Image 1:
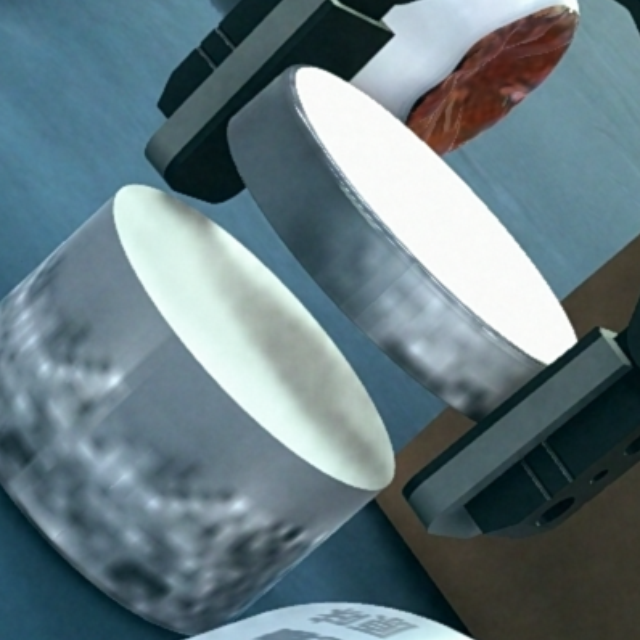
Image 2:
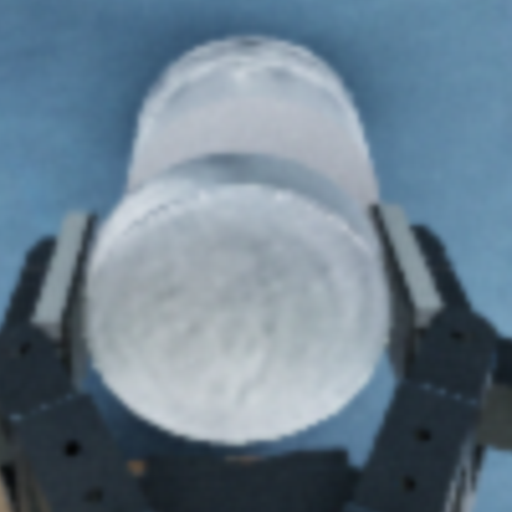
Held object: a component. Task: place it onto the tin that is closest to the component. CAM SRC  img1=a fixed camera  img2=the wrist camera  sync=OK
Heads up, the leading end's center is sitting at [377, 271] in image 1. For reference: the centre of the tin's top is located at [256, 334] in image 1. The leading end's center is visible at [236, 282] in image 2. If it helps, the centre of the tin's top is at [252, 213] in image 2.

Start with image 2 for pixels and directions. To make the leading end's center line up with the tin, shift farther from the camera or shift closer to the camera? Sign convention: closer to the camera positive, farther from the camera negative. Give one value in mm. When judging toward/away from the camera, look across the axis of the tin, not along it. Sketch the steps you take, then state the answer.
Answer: Image 2: leading end at [236, 282], tin at [252, 213]
Image 1: leading end at [377, 271], tin at [256, 334]
Let g be the gap along the axis, d the offset away from image 2's camera, and s the offset to the right in image 2
s ≈ -4.0 mm
In image 2 it looks 13.6 mm out along the axis: 0.55 g + 0.84 d + 0.01 s = 13.6
In image 1 it looks 19.1 mm out along the axis: 0.96 g + 0.27 d + 0.1 s = 19.1
Solving: g = 19.3 mm, d = 3.6 mm
Answer: 3.6

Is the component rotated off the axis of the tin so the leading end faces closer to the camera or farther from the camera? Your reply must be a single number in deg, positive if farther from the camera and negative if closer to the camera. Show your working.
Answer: If it were straight, the component would be seen about 37° from end-on
It's seen about 37° from end-on
Its tail end leans 37 - 37 = 0°
Answer: 0

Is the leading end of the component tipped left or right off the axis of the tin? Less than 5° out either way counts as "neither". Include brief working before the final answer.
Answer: Leading end at [236, 282]
10 mm back along its center line: [238, 314]
If it were straight, that would be at [237, 314]
The difference has a component of 0.9 px right
At about 5.04 px/mm, that's 0.9 / 5.04 = 0.2 mm
Its tail end leans asin(0.2 / 10) = 1° that way, so its leading end points left
Answer: neither

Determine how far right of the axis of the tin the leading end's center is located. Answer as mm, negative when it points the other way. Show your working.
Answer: Leading end at [236, 282], tin at [252, 213]
Gap along the axis ≈ 19.3 mm
Pushed straight on, it lands at [235, 228]
Its miss has a component of 17.6 px left
Scale that way ≈ 4.38 px/mm
Offset = 17.6 / 4.38 = 4.0 mm
Answer: -4.0
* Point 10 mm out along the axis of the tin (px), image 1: [305, 290]
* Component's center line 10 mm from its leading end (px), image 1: [427, 225]
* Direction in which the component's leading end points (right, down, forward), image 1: [-0.69, 0.66, 0.29]
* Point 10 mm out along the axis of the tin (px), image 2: [253, 239]
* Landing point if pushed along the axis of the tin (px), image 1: [282, 357]
